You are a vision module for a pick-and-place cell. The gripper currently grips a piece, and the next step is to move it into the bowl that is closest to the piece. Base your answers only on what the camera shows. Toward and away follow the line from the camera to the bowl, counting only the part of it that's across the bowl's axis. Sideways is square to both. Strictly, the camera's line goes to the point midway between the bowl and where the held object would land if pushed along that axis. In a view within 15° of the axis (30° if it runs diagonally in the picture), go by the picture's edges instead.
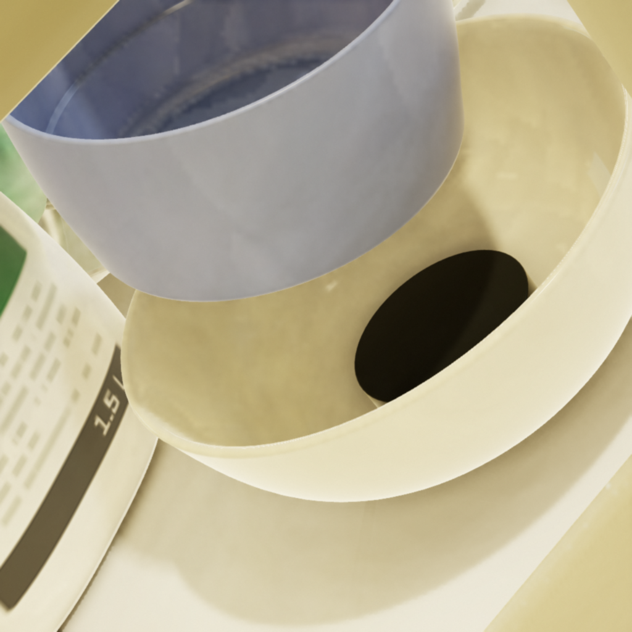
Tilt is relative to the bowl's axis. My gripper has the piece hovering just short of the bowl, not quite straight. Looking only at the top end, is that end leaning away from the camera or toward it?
Toward the camera.
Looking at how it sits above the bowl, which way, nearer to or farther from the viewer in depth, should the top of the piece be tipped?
Away from the viewer
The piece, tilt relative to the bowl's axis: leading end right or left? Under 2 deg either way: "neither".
left
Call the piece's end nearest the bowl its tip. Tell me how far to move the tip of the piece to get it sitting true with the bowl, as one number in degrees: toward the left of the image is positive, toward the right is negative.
-13.8°
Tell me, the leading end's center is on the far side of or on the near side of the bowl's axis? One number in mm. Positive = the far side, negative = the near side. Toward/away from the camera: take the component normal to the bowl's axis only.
19.2
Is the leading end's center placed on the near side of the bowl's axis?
no
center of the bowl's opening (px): (363, 222)
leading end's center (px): (275, 171)
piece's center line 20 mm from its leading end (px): (249, 105)
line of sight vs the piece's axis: 55.7 deg
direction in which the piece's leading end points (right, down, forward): [0.30, 0.72, 0.62]
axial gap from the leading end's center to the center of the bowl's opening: 15.0 mm
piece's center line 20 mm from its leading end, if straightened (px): (228, 112)
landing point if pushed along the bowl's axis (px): (310, 214)
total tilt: 15.7 deg
